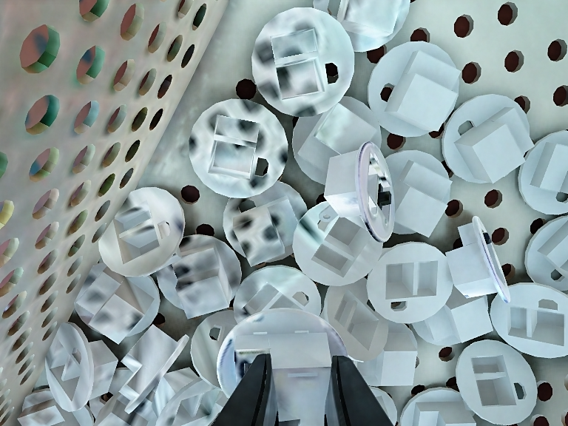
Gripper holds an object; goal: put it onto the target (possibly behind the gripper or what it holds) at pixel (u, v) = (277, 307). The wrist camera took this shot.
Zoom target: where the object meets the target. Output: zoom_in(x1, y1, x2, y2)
zoom_in(180, 106, 500, 426)
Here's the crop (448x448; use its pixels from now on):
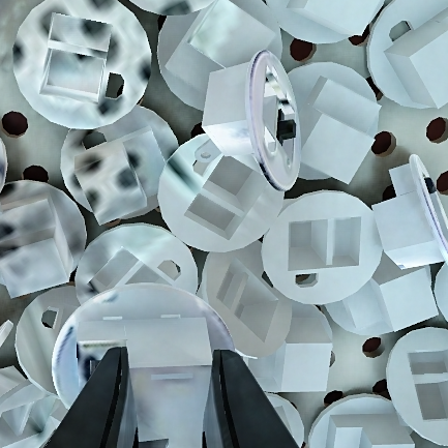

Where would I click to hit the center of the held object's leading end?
x=144, y=359

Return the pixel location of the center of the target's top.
x=137, y=282

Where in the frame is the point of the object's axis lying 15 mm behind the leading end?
x=146, y=417

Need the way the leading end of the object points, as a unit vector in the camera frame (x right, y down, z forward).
[-0.03, -0.27, 0.96]

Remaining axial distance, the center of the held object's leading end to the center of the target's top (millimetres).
47.2 mm

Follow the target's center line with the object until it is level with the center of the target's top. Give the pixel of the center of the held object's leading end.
x=133, y=248

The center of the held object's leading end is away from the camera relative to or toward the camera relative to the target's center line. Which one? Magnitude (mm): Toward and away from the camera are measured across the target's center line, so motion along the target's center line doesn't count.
10.0 mm toward

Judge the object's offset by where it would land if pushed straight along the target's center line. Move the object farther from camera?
Yes

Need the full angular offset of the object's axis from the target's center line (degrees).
2
